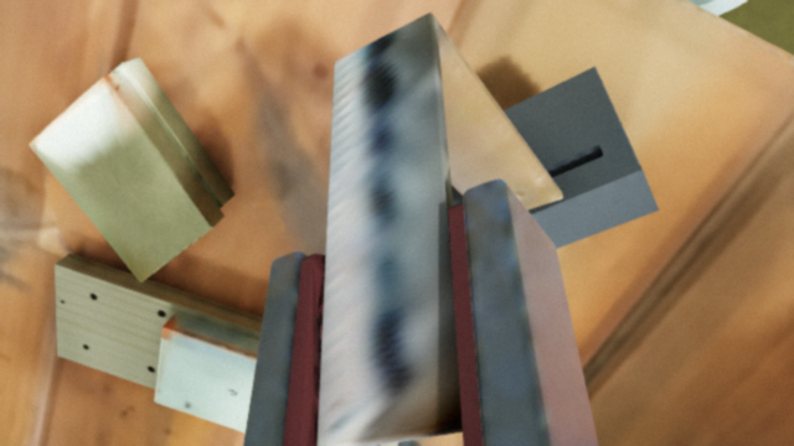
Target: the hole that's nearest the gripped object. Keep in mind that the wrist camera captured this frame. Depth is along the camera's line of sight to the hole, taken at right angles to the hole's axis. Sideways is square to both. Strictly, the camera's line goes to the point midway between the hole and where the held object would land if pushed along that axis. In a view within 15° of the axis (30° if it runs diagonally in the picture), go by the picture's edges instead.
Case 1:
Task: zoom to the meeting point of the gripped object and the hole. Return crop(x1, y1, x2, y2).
crop(370, 40, 730, 400)
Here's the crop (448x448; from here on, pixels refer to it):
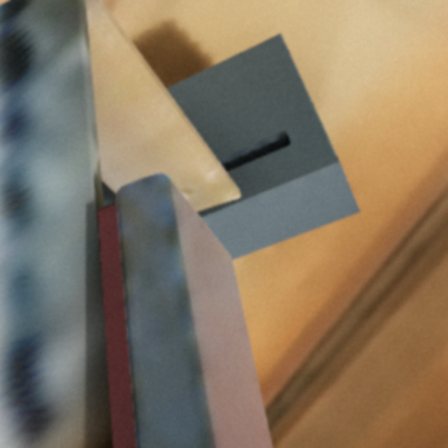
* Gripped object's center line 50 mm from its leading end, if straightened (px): (70, 49)
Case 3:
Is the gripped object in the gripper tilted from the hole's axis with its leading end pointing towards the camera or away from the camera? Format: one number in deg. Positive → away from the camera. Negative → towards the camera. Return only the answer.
-0.5
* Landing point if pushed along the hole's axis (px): (203, 222)
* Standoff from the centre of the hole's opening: 5.9 mm
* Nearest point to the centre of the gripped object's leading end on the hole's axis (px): (230, 142)
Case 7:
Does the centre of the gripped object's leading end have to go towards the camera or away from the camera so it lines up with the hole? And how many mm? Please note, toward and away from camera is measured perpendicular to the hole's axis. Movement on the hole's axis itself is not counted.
Away, 8.7 mm
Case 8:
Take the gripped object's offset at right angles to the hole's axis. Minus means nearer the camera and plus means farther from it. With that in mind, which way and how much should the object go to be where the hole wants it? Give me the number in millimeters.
+8.7 mm
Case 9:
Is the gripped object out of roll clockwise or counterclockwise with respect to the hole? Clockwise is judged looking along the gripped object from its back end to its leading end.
Clockwise
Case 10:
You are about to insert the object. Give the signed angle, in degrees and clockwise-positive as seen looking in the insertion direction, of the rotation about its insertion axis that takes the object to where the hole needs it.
-6.0°
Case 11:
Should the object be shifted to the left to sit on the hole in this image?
No
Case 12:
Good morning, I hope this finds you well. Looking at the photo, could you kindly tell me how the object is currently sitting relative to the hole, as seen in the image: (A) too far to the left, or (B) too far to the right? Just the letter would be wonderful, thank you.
A
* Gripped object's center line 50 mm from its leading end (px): (64, 51)
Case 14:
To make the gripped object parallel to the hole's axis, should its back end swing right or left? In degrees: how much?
Right, 1.0 degrees
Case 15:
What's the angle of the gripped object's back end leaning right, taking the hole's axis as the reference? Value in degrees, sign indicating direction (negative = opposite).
-1.0
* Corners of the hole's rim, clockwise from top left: (191, 170), (285, 129), (291, 144), (195, 184)
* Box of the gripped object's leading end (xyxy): [147, 188, 242, 228]
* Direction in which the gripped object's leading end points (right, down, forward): [0.53, 0.44, 0.73]
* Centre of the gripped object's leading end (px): (193, 209)
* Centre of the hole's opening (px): (239, 157)
